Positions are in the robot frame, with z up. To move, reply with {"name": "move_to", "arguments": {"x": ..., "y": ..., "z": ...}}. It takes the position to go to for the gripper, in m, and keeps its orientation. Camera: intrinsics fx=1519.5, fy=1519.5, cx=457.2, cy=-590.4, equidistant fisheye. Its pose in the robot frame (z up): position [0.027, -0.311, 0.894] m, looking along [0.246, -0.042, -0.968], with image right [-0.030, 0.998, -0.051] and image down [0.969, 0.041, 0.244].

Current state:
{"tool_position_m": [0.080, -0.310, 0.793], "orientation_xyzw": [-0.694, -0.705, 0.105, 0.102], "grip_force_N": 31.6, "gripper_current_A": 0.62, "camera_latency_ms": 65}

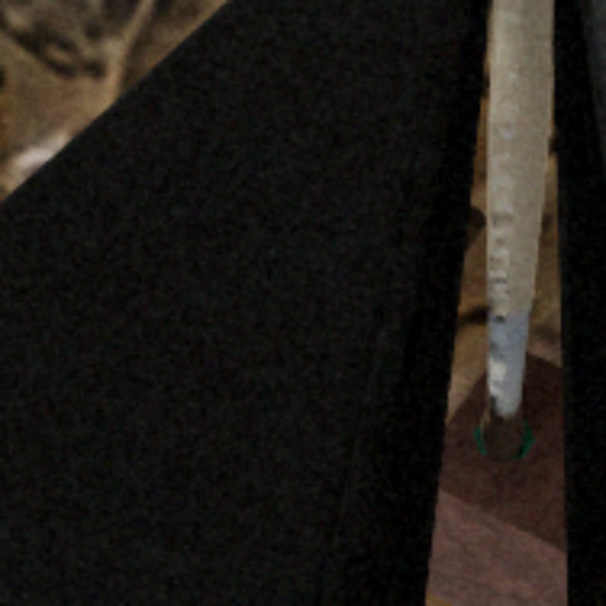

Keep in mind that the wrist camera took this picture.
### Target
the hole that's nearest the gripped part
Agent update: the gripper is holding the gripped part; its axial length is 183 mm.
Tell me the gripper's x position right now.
0.080 m
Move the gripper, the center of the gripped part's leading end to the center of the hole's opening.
{"name": "move_to", "arguments": {"x": 0.081, "y": -0.310, "z": 0.790}}
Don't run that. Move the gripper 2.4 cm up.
{"name": "move_to", "arguments": {"x": 0.080, "y": -0.310, "z": 0.817}}
